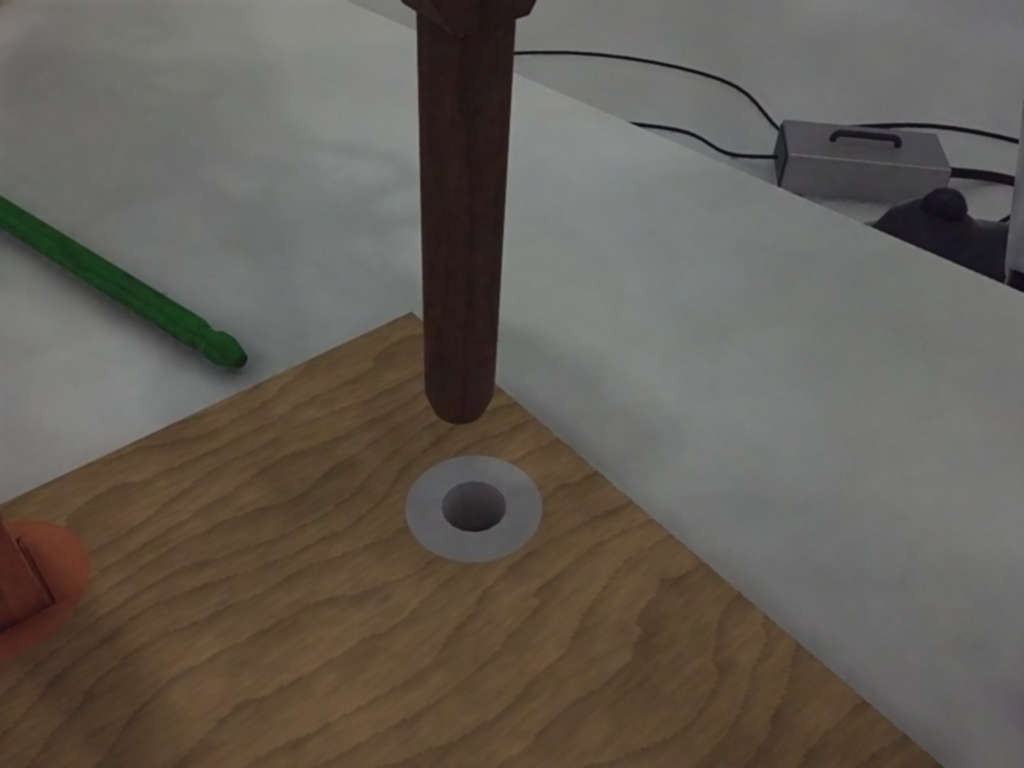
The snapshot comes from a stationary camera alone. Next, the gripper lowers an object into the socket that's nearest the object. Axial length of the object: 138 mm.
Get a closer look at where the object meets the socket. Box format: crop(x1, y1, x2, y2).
crop(190, 150, 680, 640)
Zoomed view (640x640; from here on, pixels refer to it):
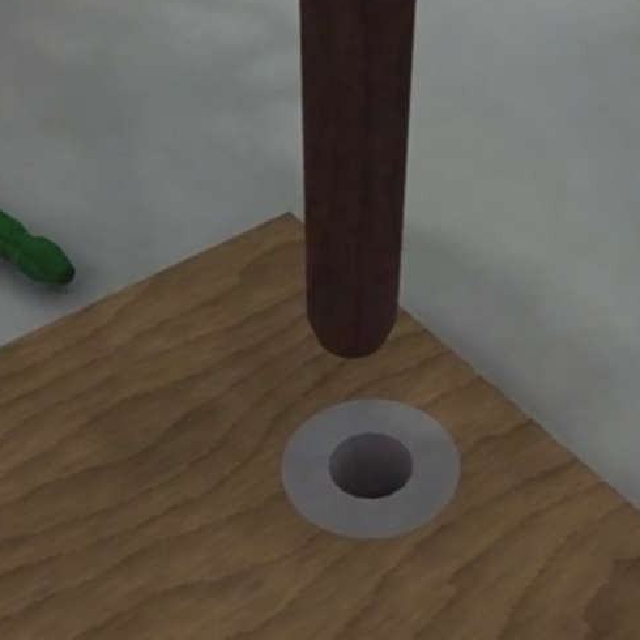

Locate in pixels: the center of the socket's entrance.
x=370, y=465

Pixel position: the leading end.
x=351, y=333

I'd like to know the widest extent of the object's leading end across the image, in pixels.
78 px

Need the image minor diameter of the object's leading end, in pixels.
57 px

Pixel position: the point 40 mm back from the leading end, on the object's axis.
x=356, y=58

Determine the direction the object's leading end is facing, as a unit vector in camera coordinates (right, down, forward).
[-0.05, 0.69, 0.72]

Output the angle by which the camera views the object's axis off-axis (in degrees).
42.6°

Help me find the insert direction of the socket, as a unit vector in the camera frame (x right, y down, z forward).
[-0.02, 0.73, 0.68]

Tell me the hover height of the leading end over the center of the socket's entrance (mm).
22.9 mm

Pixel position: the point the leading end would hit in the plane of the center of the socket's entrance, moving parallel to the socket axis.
x=355, y=454

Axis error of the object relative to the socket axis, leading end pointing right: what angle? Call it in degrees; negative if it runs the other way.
-1.8

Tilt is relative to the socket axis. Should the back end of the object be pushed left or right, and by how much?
Left, 1.8°

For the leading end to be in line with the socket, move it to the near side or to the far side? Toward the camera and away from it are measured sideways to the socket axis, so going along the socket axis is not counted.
Near side

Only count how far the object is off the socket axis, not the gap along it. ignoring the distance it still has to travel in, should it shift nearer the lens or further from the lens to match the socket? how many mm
nearer the lens, 2.0 mm

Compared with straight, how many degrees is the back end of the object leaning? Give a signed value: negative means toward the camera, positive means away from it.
-3.1°

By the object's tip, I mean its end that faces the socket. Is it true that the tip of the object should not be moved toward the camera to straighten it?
No
